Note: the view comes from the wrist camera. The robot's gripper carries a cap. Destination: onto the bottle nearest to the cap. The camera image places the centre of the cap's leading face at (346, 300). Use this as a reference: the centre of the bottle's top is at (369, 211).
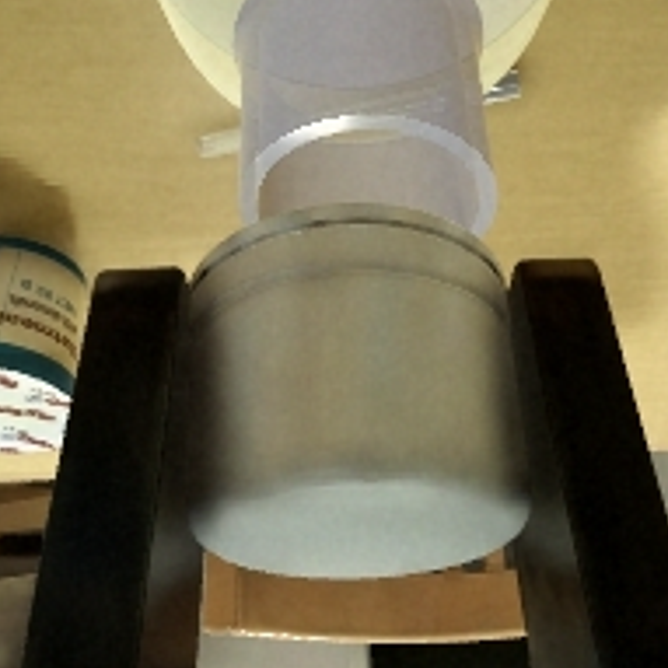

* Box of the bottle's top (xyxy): [238, 115, 497, 283]
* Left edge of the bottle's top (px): (239, 215)
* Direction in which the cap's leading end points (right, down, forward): [-0.04, -0.84, 0.53]
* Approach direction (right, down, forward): [-0.03, -0.84, 0.54]
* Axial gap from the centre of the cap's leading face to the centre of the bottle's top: 5 mm
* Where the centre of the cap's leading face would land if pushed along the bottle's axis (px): (345, 257)
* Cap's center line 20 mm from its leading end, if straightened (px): (350, 493)

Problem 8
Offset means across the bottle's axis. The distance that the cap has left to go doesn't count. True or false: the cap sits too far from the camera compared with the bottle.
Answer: True

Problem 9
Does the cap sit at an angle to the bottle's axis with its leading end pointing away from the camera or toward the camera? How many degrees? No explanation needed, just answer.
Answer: 0°

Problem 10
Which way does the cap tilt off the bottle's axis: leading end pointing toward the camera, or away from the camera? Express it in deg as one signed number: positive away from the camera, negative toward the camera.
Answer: 0

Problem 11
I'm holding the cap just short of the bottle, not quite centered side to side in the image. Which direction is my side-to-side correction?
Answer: Rightward.

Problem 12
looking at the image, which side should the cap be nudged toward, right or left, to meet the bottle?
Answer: right
